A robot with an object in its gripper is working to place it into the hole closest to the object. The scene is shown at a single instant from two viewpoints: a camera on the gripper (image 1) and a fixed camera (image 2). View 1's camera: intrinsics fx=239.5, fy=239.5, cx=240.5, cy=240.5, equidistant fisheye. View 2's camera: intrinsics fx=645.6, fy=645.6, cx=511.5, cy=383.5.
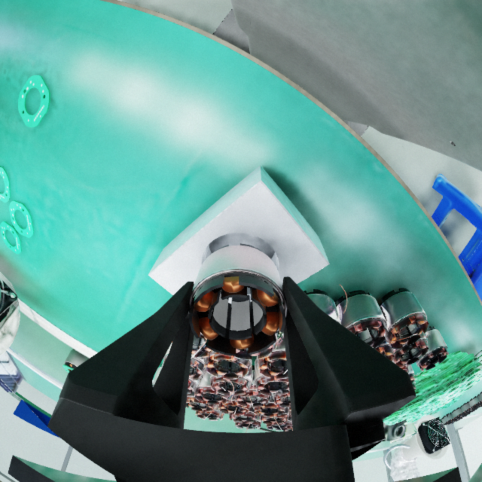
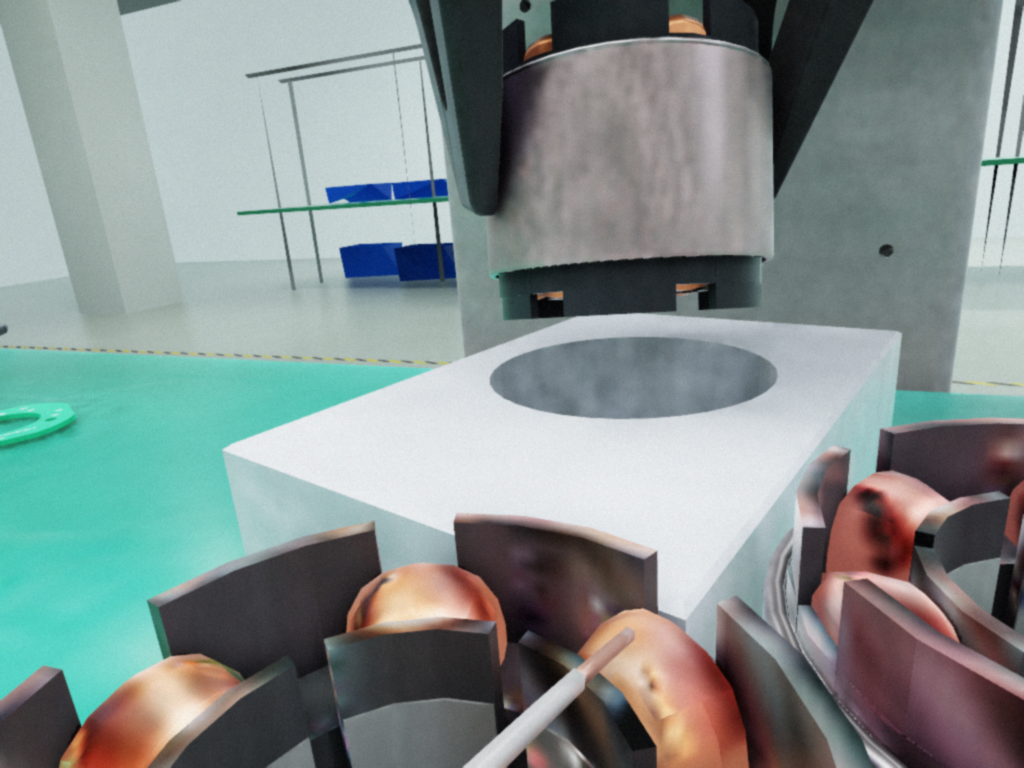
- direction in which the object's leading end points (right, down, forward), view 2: [0.05, 0.99, 0.10]
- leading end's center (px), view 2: (627, 313)
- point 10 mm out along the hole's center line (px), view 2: (626, 310)
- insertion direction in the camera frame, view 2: [0.07, 0.95, 0.30]
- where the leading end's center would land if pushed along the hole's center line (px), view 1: (239, 267)
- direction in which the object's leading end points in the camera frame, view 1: [0.01, -0.34, 0.94]
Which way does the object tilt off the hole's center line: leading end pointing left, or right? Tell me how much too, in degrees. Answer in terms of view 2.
right, 1°
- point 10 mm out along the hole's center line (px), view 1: (238, 277)
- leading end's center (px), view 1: (238, 277)
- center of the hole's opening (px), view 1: (239, 266)
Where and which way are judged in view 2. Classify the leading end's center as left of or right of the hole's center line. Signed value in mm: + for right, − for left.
0
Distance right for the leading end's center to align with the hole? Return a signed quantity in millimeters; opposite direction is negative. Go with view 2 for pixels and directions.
0
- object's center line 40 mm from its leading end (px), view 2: (618, 57)
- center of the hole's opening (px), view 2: (627, 369)
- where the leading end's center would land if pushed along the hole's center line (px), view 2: (628, 370)
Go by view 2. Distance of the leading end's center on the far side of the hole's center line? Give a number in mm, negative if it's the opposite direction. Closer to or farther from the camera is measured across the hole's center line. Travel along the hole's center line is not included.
0
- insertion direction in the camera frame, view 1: [0.06, -0.51, 0.85]
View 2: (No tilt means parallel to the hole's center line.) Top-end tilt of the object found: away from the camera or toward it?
The top end is tilted 12° away from the camera.
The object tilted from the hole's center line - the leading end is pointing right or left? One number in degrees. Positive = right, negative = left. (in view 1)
-2
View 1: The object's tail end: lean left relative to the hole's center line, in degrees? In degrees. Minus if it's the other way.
-2
